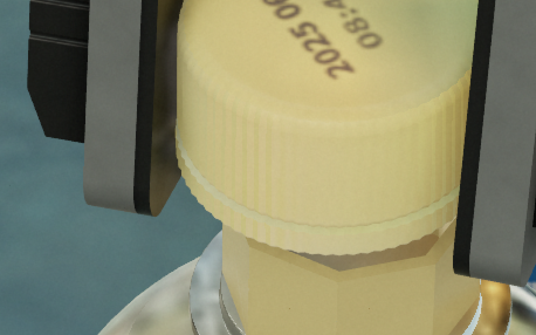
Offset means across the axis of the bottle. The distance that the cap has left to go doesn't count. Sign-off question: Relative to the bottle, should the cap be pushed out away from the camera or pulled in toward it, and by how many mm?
Out away from the camera, 1.4 mm
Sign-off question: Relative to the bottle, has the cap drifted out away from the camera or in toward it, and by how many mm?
In toward the camera, 1.4 mm
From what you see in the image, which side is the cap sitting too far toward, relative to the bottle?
The left
